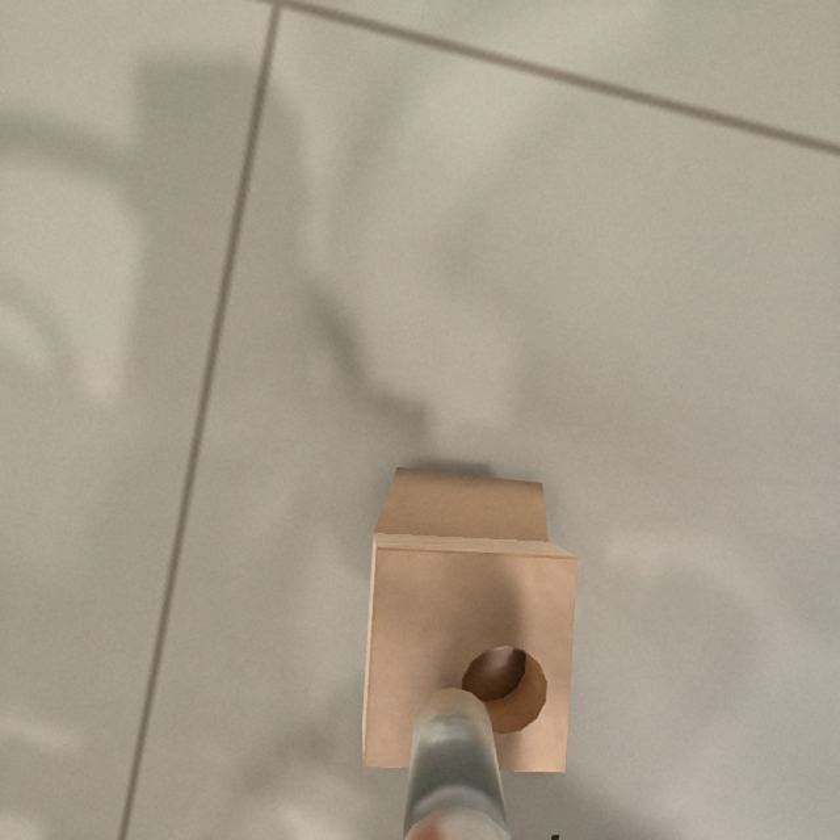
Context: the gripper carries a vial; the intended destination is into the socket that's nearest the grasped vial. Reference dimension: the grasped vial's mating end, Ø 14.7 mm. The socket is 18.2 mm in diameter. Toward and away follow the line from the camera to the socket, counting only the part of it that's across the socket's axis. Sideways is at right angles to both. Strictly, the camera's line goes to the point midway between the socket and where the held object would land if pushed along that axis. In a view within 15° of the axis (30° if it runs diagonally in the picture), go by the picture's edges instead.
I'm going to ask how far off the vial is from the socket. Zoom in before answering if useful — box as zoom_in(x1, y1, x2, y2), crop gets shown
zoom_in(270, 490, 620, 840)
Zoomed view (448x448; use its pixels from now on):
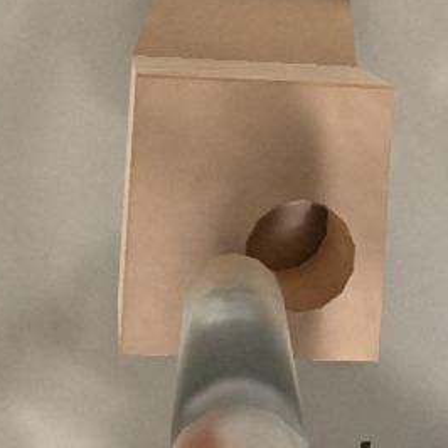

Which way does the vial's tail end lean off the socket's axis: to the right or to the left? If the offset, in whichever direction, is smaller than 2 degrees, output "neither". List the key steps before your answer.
Leading end at x=233, y=301
30 mm back along its center line: x=236, y=382
If it were straight, that would be at x=261, y=383
The difference has a component of 22.7 px to the left
At about 8.36 px/mm, that's 22.7 / 8.36 = 2.7 mm
Its tail end leans asin(2.7 / 30) = 5° that way, so its leading end points to the right
So: left

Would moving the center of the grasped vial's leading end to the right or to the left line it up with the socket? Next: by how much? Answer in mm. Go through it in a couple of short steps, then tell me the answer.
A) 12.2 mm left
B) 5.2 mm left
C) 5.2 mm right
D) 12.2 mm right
Leading end at x=233, y=301, socket at x=300, y=256
Gap along the axis ≈ 13.7 mm
Pushed straight in, it lands at x=223, y=272
Its miss has a component of 76.4 px to the left
Scale that way ≈ 6.25 px/mm
Offset = 76.4 / 6.25 = 12.2 mm
So: D

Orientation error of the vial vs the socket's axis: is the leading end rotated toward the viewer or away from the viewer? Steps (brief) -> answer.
Leading end at x=233, y=301
30 mm back along its center line: x=236, y=382
If it were straight, that would be at x=261, y=383
The difference has a component of 11.0 px toward the viewer
At about 8.24 px/mm, that's 11.0 / 8.24 = 1.3 mm
Its tail end leans asin(1.3 / 30) = 2° that way, so its leading end points away from the viewer
So: away
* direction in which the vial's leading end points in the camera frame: [0.03, 0.02, 1.00]
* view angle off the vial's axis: 18 degrees
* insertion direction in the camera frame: [-0.08, 0.02, 1.00]
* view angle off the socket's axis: 19 degrees
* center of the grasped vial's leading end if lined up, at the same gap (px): x=316, y=283
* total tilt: 6 degrees
